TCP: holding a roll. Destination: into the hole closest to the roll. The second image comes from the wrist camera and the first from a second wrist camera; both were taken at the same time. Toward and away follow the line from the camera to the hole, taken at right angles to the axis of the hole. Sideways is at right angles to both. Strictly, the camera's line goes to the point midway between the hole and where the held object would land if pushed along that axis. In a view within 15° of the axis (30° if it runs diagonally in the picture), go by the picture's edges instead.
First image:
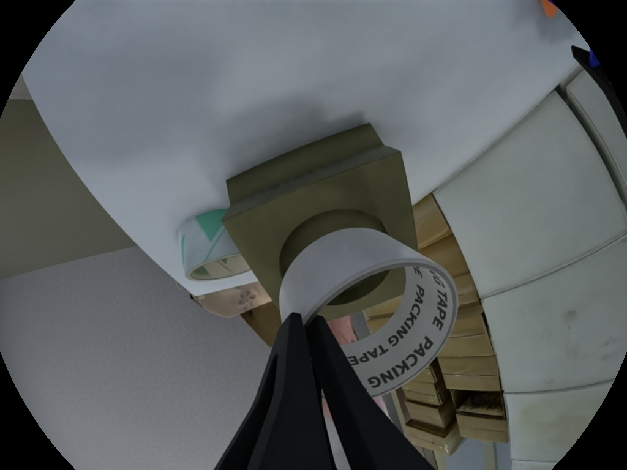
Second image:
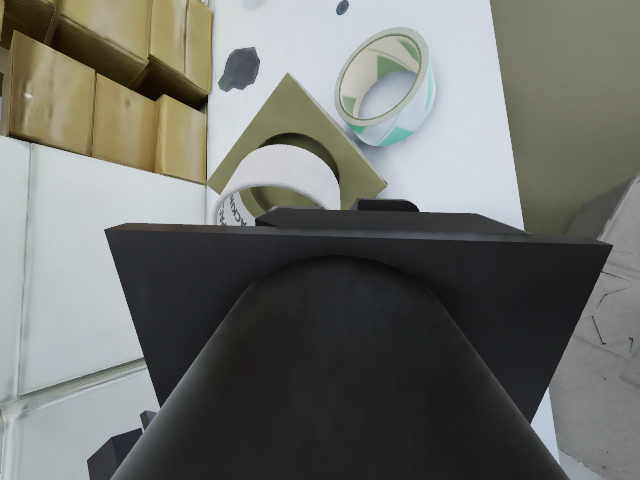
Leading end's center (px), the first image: (350, 296)
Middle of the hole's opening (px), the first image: (339, 264)
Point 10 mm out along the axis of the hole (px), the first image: (341, 272)
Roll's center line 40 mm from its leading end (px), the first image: (379, 338)
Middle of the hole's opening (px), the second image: (293, 182)
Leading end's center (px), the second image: (287, 196)
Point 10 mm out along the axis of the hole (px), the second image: (292, 186)
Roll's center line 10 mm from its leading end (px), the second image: (285, 204)
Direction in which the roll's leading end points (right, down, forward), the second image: [0.05, -0.71, 0.70]
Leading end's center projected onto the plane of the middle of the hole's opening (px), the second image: (293, 183)
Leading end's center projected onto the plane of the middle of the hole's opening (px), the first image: (339, 263)

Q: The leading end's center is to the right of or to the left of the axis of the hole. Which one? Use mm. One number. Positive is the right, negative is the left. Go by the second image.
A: 0.4

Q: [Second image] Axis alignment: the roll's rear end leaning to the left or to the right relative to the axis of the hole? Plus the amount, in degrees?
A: Right, 6.9°

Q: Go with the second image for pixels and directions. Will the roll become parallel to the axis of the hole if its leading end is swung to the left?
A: No

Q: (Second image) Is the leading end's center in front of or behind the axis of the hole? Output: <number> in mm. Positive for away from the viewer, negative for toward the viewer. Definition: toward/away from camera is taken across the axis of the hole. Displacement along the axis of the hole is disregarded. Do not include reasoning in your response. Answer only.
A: 0.7

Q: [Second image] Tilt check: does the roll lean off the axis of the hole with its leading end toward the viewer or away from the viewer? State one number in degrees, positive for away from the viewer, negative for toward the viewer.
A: -12.5

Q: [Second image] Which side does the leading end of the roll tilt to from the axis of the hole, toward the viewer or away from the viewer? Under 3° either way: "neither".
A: Toward
